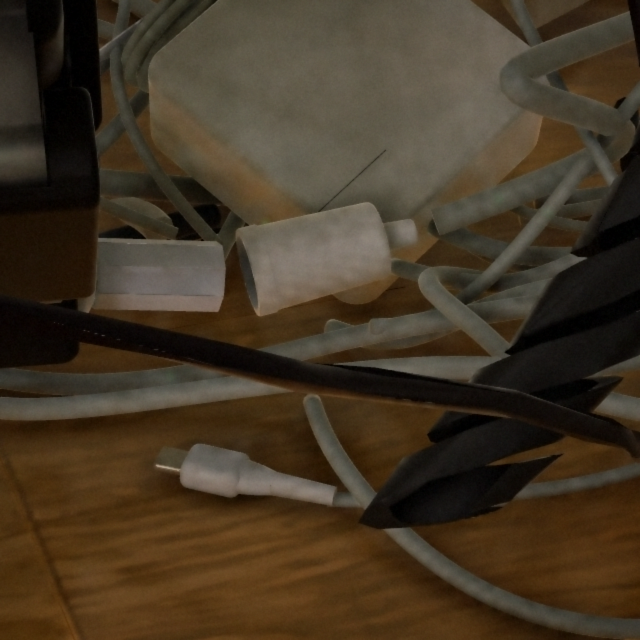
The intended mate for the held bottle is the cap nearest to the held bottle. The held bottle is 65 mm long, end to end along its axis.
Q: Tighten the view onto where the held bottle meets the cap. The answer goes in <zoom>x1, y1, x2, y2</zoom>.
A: <zoom>30, 140, 330, 440</zoom>
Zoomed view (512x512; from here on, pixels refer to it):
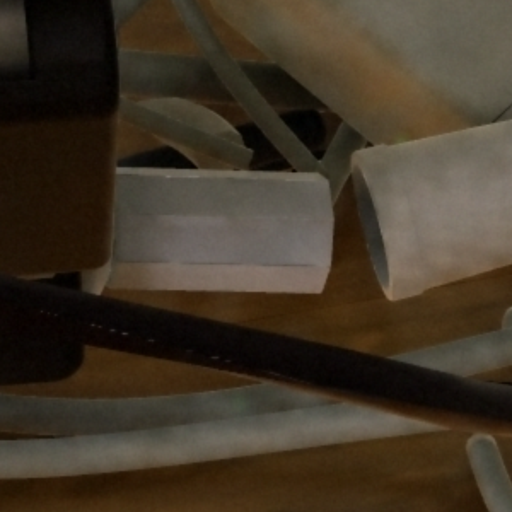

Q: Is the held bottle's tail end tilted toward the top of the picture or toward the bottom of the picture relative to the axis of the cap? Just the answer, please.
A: Up

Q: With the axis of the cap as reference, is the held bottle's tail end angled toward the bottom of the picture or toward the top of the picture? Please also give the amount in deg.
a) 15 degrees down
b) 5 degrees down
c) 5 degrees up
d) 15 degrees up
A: d

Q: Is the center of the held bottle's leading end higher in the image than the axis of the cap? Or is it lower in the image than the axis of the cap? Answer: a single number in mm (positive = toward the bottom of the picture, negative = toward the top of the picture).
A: -0.9

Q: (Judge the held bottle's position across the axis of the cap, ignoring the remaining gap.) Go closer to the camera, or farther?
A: Farther.

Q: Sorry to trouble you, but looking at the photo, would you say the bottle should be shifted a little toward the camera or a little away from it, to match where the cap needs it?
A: away

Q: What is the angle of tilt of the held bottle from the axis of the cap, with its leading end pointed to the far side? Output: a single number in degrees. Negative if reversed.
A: 7

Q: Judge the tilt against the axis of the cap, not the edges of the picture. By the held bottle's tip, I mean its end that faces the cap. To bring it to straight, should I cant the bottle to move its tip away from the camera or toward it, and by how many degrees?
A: Tip toward the camera, 7°

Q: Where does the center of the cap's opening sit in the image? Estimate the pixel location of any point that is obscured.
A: (371, 226)

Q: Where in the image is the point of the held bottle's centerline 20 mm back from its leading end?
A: (159, 228)

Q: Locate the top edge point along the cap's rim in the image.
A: (355, 163)

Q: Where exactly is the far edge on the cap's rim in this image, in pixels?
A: (363, 228)

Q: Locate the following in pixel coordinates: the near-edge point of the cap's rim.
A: (379, 224)

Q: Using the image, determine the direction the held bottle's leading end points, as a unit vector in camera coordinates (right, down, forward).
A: [0.96, 0.02, 0.27]

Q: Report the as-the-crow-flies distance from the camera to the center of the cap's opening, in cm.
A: 54.0 cm

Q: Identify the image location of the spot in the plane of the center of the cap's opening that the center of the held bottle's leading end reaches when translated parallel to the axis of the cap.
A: (381, 217)
